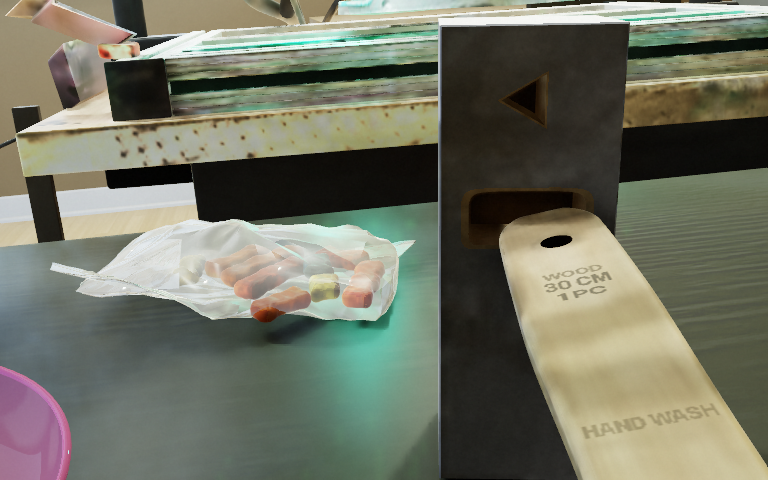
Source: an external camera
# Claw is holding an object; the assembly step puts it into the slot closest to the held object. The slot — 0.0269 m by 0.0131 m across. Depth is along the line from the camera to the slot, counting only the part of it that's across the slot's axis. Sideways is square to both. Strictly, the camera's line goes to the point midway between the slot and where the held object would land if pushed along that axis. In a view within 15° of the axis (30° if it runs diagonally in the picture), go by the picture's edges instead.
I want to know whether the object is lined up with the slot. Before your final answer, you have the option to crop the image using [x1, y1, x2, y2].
[360, 110, 650, 400]
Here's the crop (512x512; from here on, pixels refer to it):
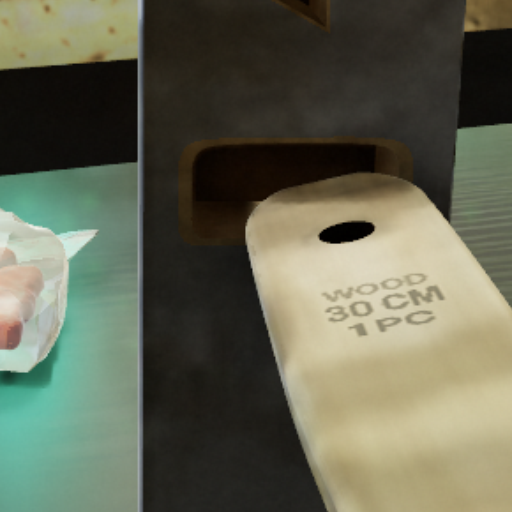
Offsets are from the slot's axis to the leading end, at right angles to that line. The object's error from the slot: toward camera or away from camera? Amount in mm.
Away from camera, 1.6 mm.
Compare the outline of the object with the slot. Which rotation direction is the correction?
Clockwise
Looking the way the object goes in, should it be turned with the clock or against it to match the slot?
With it
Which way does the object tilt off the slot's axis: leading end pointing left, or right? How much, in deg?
Left, 1 degree
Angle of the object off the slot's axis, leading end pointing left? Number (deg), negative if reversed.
+1
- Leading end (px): [323, 205]
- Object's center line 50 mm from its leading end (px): [400, 353]
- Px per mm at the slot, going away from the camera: 7.2
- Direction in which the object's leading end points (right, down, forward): [0.04, -0.30, 0.95]
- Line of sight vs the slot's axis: 17 degrees
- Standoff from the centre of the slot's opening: 5.1 mm
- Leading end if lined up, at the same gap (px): [298, 202]
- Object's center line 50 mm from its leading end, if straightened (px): [392, 355]
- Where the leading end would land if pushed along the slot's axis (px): [318, 194]
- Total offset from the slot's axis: 3.1 mm
